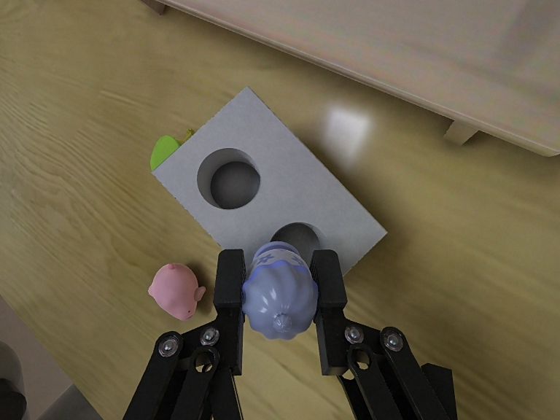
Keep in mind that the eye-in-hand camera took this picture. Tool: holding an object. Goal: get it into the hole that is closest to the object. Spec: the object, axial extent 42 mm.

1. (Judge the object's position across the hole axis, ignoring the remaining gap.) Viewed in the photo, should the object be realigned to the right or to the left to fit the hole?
Right
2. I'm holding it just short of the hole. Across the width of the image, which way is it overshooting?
To the left.
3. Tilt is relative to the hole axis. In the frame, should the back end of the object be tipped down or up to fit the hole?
up
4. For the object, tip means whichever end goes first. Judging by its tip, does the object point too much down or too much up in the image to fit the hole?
up
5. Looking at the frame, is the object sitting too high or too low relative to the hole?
Too low
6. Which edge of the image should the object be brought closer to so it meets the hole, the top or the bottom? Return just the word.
top
